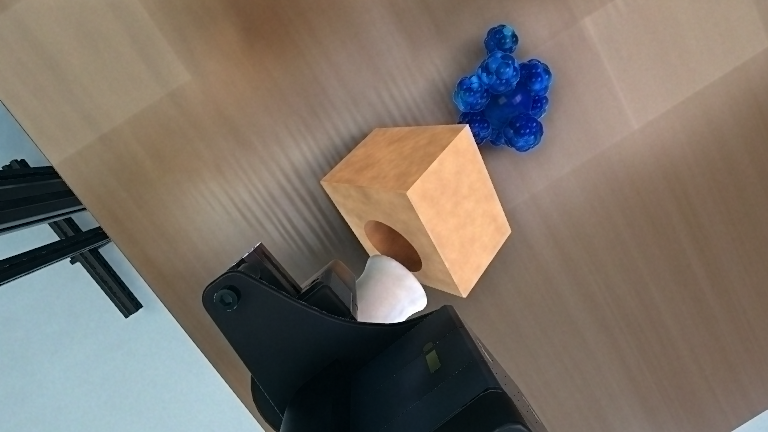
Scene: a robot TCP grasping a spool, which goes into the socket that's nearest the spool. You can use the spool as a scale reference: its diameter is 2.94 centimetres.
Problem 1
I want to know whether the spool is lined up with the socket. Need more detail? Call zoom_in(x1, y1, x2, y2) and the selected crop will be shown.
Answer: zoom_in(350, 160, 540, 350)
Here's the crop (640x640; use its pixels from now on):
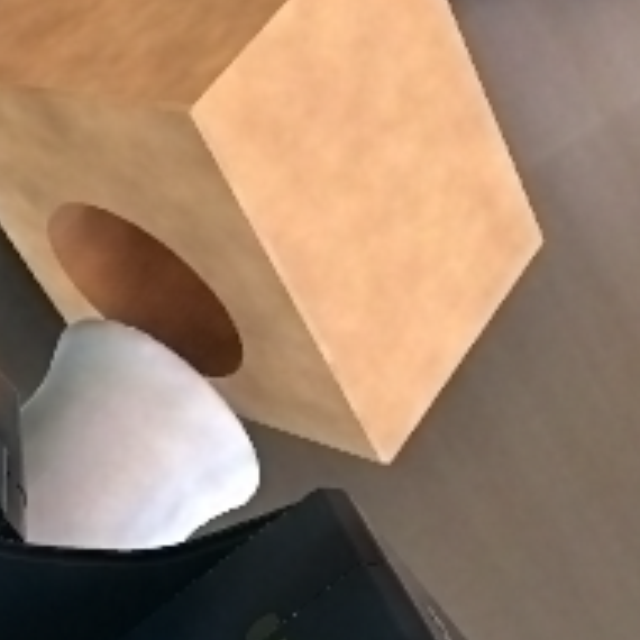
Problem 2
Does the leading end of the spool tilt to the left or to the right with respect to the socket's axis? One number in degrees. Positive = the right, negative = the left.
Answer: 3
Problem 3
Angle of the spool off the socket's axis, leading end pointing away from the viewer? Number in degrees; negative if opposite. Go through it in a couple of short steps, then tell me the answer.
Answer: If it were straight, the spool would be seen about 70° from end-on
It's seen about 65° from end-on
Its rear end leans 70 - 65 = 5° toward the viewer, so its leading end points away from the viewer
Answer: 5
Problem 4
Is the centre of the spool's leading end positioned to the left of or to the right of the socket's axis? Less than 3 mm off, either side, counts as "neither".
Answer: right
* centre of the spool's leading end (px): (158, 409)
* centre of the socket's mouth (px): (142, 292)
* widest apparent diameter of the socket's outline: 244 px
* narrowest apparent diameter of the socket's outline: 95 px
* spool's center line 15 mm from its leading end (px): (79, 499)
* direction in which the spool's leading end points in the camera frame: [0.62, -0.61, 0.50]
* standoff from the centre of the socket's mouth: 10.3 mm
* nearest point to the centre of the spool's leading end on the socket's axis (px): (91, 352)
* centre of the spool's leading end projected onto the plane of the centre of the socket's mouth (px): (208, 347)
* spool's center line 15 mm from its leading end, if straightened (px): (81, 505)
